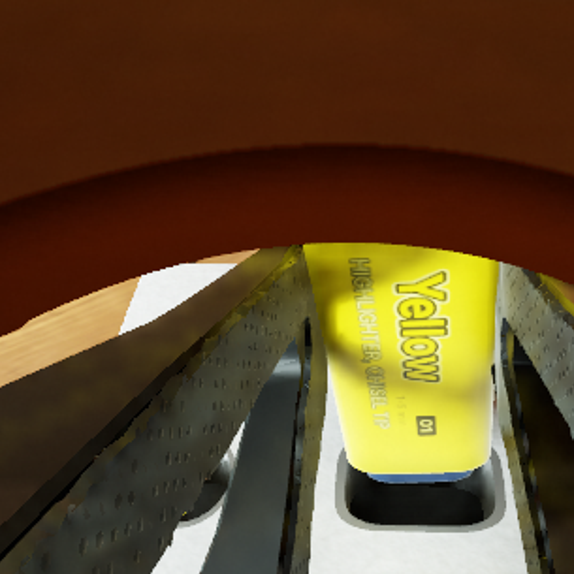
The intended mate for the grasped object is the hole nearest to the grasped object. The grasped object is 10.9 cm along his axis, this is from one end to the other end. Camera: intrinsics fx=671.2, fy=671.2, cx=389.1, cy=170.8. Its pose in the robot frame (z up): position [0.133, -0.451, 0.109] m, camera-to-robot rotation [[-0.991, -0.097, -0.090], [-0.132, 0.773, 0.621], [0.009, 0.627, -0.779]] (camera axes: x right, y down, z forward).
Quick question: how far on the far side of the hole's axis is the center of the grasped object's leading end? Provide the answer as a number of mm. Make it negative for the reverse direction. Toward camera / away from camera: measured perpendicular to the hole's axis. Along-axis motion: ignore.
3
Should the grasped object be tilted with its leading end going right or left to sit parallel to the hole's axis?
Left
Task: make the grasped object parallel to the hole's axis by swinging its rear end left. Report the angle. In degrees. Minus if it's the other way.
-4
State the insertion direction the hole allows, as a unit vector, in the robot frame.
[-0.13, 0.99, 0.00]
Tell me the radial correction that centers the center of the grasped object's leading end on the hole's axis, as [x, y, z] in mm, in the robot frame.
[0.1, 0.0, 3.1]
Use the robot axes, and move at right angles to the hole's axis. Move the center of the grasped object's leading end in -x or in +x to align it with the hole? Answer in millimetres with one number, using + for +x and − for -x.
0
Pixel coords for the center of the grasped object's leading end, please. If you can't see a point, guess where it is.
(419, 459)
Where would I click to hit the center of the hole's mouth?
(419, 481)
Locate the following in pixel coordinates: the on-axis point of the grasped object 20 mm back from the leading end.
(414, 392)
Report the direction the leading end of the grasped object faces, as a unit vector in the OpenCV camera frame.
[0.07, 0.78, 0.62]
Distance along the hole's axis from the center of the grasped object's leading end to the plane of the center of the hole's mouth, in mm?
2 mm
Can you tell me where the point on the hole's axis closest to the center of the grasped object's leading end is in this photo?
(420, 476)
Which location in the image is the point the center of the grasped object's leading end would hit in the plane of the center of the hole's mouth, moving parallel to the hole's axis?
(419, 464)
